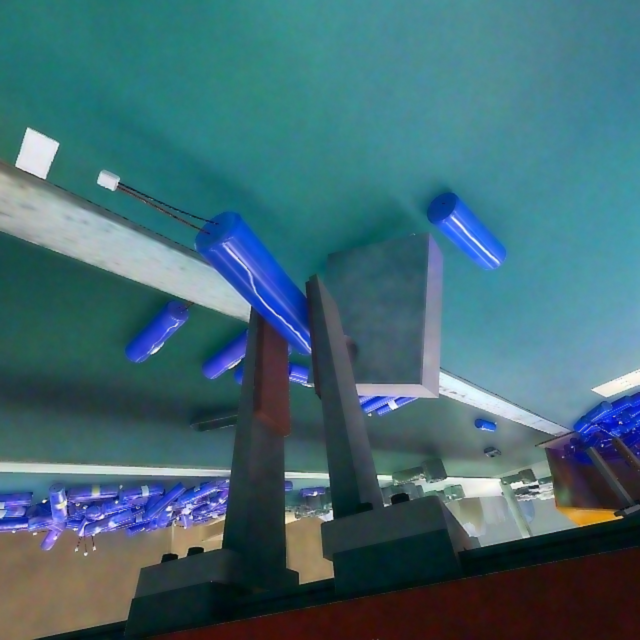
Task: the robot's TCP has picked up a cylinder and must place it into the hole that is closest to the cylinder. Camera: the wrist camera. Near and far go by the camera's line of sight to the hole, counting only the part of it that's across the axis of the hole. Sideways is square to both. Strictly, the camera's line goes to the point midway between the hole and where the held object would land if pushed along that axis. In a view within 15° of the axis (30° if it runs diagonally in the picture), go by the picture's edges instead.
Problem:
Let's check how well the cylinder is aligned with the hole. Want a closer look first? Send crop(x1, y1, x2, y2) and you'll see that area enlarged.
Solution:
crop(170, 240, 410, 480)
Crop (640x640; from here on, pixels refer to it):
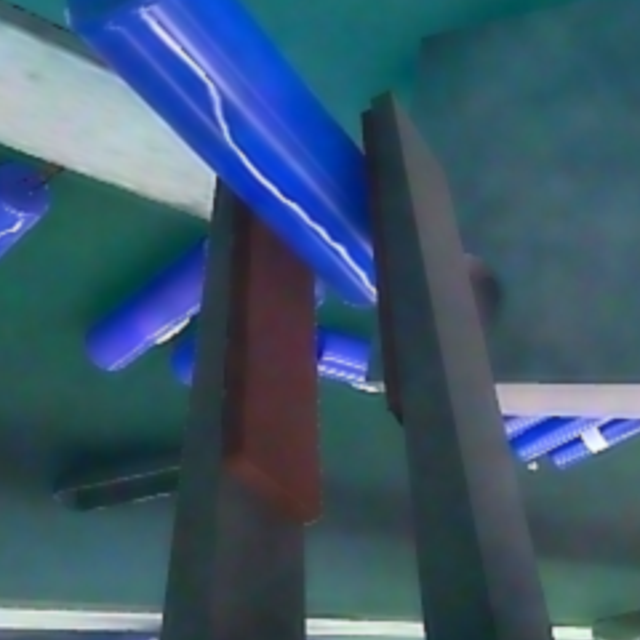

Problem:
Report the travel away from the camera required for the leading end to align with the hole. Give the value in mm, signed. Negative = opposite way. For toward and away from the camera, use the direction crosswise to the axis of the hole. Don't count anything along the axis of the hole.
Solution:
2.4

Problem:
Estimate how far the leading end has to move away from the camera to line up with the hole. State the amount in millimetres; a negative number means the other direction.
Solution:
2.4

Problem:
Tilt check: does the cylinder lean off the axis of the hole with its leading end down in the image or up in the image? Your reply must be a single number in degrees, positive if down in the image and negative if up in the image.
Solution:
11.4

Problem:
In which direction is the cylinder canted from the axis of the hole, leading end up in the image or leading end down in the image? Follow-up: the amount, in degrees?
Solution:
Down, 11.4°

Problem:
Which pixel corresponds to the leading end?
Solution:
(381, 263)

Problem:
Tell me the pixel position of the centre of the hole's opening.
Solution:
(454, 302)

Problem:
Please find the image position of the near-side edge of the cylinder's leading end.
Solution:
(416, 284)

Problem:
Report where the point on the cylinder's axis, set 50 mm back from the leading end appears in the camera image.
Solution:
(202, 64)

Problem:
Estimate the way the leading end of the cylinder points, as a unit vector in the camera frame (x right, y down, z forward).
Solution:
[0.46, 0.56, 0.69]

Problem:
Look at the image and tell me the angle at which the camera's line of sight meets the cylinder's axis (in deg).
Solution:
45.0°

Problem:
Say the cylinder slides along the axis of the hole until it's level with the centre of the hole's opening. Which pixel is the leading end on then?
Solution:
(460, 312)

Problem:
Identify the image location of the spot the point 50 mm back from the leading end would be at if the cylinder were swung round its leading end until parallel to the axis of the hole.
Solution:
(165, 129)
